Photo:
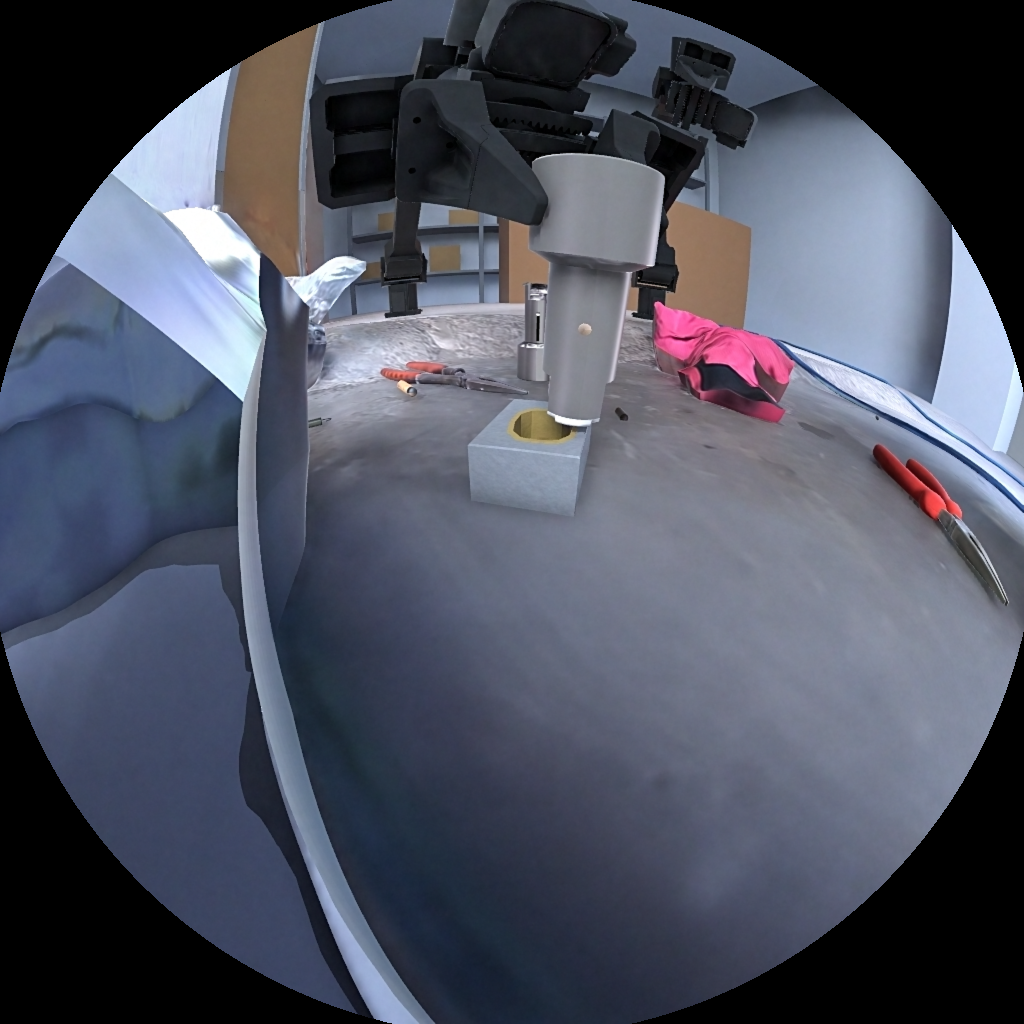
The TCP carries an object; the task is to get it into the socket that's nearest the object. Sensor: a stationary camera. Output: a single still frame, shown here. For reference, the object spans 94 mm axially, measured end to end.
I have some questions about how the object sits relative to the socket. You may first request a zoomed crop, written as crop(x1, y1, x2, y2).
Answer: crop(310, 20, 770, 480)
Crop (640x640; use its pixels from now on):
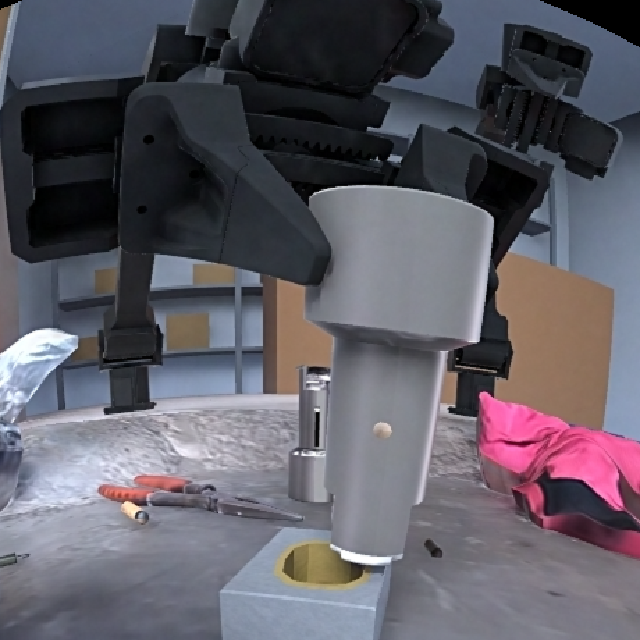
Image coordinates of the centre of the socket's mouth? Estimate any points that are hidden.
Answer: (325,561)
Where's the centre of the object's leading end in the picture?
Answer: (367,540)
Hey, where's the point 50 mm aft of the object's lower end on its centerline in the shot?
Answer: (387,371)
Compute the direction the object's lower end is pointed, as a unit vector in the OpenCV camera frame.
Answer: [-0.03, 0.72, 0.69]
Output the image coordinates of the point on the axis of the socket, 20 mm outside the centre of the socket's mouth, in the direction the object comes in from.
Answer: (327,493)
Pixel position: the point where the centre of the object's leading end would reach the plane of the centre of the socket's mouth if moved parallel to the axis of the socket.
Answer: (365,557)
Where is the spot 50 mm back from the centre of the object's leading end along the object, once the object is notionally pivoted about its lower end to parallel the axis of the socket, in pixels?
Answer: (376,368)
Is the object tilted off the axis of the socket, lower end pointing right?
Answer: no
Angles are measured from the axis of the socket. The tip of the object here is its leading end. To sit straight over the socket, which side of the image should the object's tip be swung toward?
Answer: Right
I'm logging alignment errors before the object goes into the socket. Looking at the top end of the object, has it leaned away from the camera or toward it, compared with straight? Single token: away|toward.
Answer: toward
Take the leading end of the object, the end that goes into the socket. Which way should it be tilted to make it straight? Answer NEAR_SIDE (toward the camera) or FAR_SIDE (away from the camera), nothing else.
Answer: NEAR_SIDE
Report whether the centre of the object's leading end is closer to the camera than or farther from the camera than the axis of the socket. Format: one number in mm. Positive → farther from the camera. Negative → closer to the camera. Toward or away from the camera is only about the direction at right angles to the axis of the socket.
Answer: 6
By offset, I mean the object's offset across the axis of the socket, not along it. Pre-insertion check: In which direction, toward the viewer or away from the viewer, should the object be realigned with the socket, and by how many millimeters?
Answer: Toward the viewer, 6 mm
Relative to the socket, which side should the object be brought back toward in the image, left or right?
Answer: Left
